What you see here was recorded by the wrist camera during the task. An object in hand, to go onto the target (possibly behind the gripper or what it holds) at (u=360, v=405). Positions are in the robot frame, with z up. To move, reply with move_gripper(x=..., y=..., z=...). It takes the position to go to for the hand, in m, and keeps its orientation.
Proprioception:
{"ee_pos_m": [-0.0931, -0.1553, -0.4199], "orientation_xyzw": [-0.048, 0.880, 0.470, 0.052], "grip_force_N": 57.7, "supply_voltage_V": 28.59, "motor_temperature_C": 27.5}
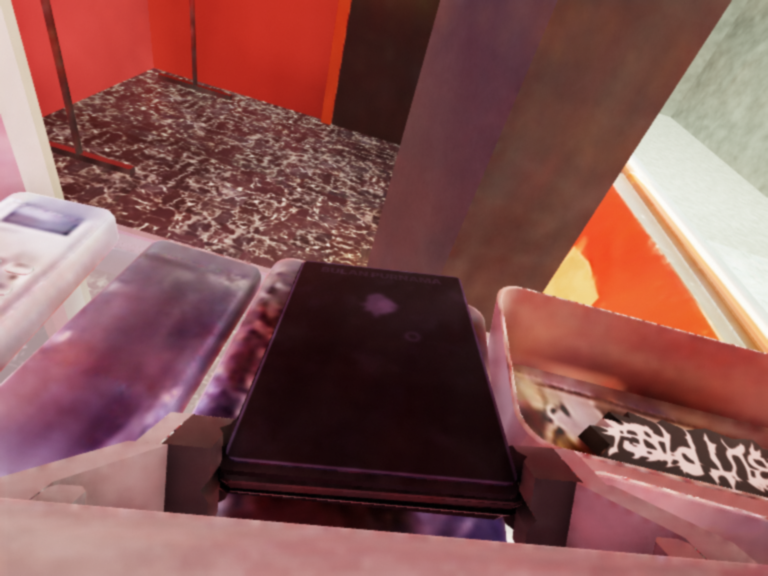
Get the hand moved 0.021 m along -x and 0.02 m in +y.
move_gripper(x=-0.1141, y=-0.1353, z=-0.4199)
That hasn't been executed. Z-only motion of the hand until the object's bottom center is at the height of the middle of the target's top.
move_gripper(x=-0.0931, y=-0.1553, z=-0.4431)
